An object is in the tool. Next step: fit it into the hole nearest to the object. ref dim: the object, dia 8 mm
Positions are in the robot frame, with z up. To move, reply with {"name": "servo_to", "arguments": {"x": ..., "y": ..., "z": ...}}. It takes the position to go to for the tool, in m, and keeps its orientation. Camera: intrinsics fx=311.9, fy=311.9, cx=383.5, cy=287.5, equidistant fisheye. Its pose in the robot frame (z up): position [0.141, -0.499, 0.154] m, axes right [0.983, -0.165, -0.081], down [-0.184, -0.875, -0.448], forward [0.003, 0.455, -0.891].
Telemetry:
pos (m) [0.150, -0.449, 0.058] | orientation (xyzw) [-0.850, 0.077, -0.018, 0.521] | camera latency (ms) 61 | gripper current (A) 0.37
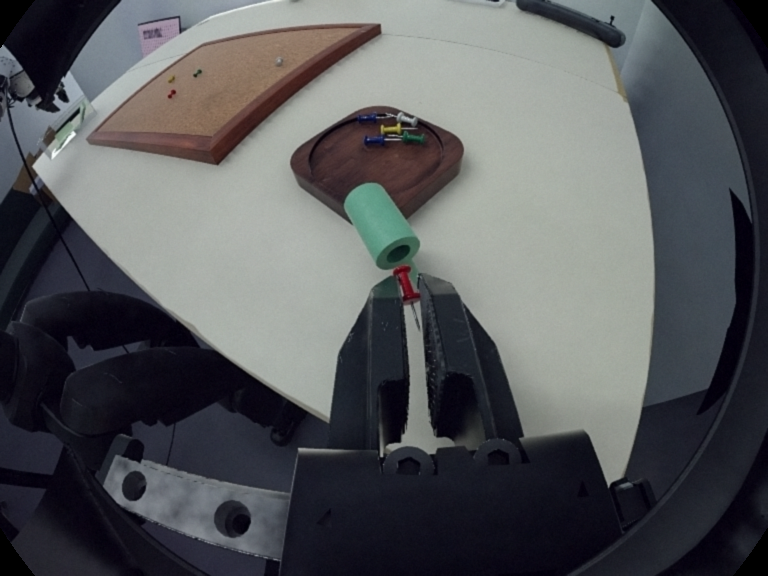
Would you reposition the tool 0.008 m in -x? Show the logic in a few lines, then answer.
Now at [0.150, -0.449, 0.058]
Move by [-0.008, 0.000, 0.000]
x: 0.150 - 0.008 = 0.142
y: -0.449 + 0.000 = -0.449
z: 0.058 + 0.000 = 0.058
=> {"name": "servo_to", "arguments": {"x": 0.142, "y": -0.449, "z": 0.058}}
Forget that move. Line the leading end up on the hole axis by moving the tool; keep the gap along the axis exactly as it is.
{"name": "servo_to", "arguments": {"x": 0.151, "y": -0.449, "z": 0.060}}
